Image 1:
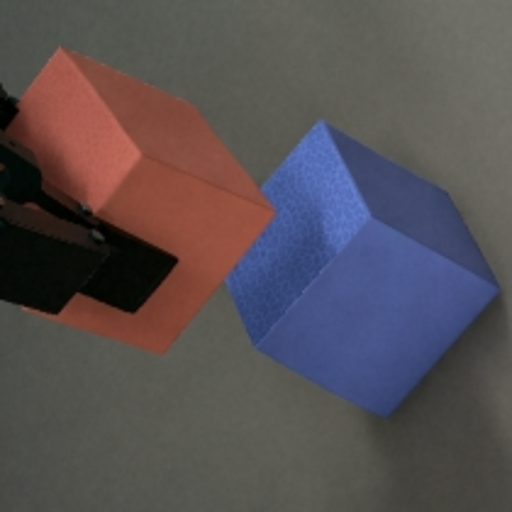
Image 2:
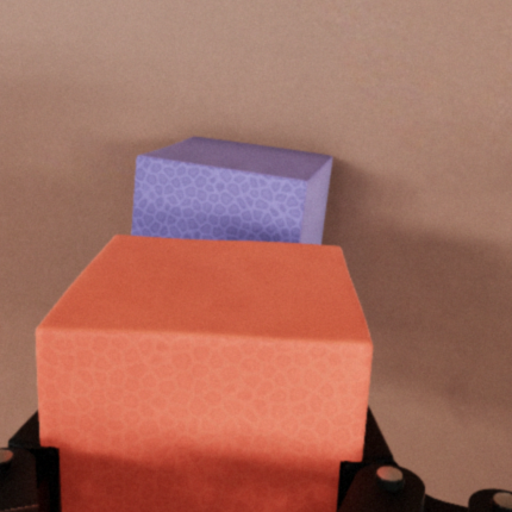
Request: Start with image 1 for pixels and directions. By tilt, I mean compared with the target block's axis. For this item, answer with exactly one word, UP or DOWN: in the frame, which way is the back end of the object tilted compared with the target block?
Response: DOWN

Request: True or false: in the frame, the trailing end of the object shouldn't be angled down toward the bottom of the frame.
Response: True

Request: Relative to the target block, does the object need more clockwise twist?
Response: Yes.

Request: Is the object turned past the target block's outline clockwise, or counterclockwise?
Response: counterclockwise

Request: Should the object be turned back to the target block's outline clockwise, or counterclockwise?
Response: clockwise

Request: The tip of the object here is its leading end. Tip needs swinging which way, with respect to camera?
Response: Toward the camera.

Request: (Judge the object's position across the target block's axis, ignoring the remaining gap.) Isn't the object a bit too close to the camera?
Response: Yes

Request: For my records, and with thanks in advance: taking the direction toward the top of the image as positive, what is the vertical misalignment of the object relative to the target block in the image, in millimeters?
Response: -16.6 mm

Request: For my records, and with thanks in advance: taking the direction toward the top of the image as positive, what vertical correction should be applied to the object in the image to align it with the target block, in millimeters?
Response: +16.6 mm
